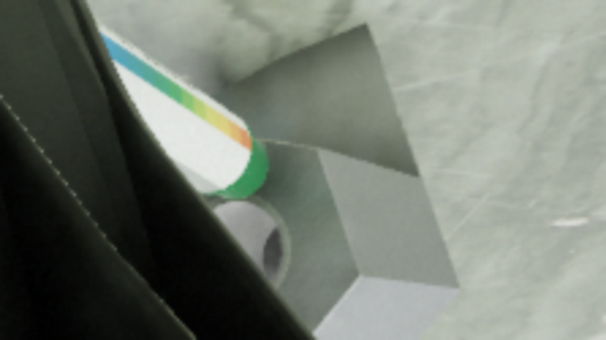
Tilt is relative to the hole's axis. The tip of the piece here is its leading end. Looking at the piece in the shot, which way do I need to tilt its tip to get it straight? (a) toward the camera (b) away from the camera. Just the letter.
b
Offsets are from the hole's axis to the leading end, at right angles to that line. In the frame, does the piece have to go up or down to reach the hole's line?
It has to go down in the frame.
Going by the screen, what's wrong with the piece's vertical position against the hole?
It's high
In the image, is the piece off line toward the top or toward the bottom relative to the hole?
Toward the top
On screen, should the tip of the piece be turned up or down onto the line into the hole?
up
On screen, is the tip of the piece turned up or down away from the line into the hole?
down
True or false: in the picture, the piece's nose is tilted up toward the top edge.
False
